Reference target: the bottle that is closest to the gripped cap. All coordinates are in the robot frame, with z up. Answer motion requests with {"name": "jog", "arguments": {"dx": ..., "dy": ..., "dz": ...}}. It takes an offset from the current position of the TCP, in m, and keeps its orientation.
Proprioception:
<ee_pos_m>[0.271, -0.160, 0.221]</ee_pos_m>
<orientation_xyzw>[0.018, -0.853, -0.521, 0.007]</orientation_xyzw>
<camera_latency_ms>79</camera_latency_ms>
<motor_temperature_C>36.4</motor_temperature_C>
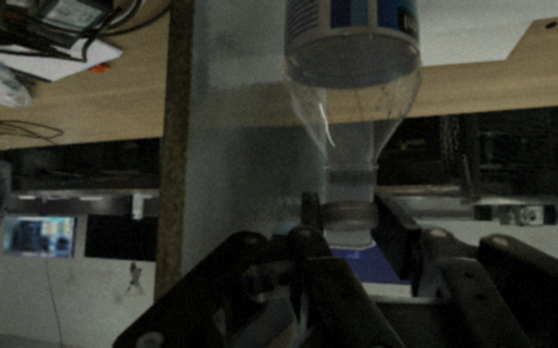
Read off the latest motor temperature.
36.4 C
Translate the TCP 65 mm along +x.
{"name": "jog", "arguments": {"dx": 0.065, "dy": 0.000, "dz": 0.000}}
